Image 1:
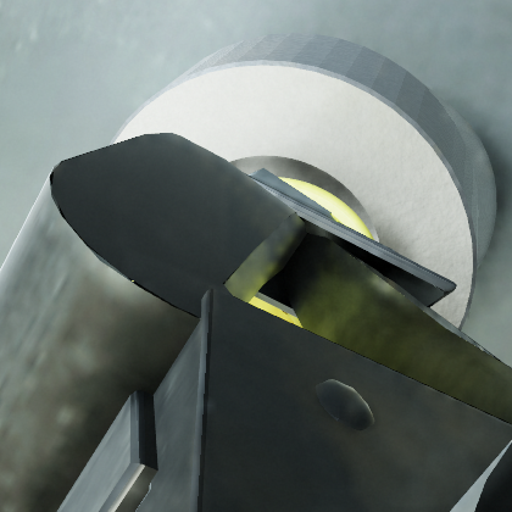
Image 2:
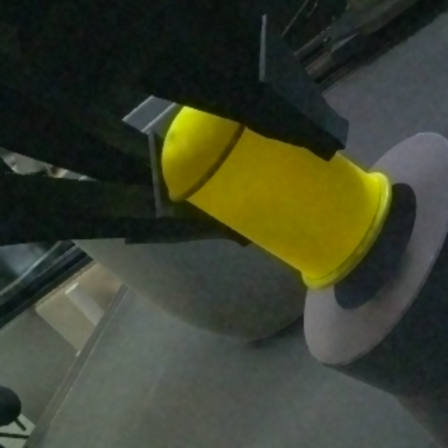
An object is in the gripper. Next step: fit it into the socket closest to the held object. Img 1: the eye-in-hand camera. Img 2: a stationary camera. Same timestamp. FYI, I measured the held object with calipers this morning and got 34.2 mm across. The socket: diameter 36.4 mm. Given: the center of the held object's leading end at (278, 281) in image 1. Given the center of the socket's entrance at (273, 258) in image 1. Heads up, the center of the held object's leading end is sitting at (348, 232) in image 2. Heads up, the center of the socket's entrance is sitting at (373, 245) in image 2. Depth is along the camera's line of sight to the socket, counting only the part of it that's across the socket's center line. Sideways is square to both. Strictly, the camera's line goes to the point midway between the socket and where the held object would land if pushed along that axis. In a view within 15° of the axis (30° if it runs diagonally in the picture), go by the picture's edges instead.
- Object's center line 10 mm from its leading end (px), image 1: (264, 304)
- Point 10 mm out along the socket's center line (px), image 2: (341, 228)
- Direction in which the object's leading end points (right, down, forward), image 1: [0.21, -0.28, 0.94]

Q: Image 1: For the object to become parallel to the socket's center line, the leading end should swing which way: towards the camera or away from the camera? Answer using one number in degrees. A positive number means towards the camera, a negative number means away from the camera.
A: 5

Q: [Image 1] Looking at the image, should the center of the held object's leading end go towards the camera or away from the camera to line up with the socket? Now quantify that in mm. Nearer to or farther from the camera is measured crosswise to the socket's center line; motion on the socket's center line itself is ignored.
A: Away, 1.6 mm

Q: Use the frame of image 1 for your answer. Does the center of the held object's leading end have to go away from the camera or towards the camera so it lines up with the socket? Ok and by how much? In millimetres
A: Away, 1.6 mm
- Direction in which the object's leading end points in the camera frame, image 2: [0.72, 0.50, 0.49]
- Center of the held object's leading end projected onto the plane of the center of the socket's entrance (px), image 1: (290, 257)
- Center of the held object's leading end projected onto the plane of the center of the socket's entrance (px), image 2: (377, 247)
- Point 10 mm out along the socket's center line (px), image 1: (260, 284)

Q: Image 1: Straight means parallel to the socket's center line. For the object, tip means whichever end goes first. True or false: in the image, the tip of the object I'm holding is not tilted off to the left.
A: True

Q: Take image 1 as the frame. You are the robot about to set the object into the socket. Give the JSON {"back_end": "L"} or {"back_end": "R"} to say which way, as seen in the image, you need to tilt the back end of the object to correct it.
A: {"back_end": "R"}
